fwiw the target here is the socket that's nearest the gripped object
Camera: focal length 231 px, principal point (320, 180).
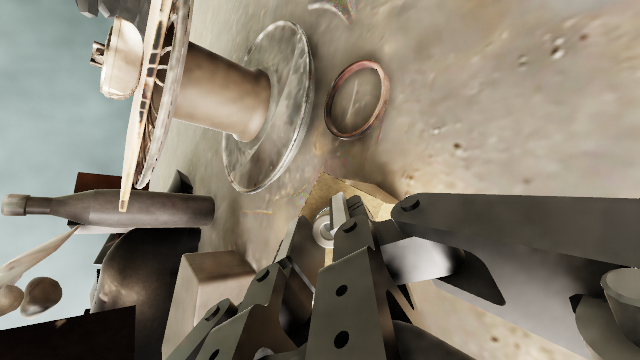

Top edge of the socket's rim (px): (334, 206)
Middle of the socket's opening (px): (334, 226)
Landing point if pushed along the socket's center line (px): (331, 224)
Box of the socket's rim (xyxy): [314, 206, 354, 247]
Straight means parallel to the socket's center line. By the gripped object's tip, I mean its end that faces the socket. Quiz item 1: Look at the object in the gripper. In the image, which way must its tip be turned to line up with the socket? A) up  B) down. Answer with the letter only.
B
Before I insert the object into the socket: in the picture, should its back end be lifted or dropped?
Lifted
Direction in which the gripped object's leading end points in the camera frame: [0.16, -0.09, 0.98]
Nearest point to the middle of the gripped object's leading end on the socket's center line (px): (334, 227)
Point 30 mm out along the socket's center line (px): (334, 231)
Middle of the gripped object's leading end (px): (331, 225)
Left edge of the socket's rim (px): (314, 226)
